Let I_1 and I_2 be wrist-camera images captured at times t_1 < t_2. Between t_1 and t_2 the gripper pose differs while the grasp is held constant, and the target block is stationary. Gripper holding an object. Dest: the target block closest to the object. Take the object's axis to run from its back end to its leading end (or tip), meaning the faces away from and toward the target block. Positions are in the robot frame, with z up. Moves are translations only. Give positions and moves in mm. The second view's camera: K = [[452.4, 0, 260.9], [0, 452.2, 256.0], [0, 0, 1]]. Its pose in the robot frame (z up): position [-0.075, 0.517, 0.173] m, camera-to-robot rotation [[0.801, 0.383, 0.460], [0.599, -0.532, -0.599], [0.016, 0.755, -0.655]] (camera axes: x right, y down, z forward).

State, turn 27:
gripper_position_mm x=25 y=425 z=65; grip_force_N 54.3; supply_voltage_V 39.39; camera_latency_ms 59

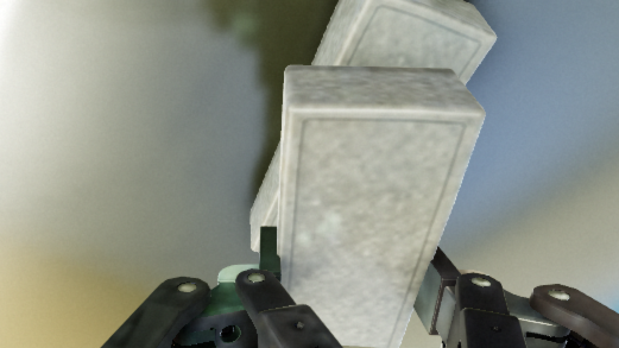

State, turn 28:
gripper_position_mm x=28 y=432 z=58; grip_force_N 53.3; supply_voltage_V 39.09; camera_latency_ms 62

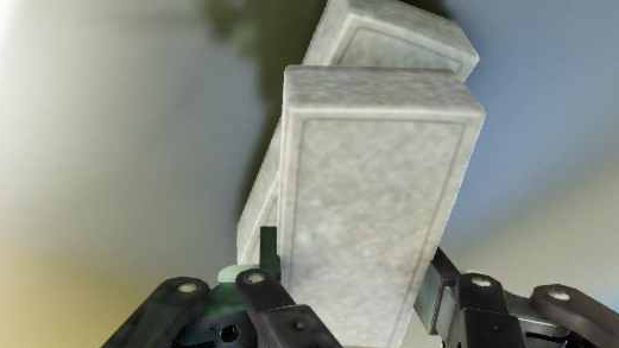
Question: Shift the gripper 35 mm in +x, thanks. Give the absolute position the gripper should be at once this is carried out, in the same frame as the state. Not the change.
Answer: x=63 y=432 z=58
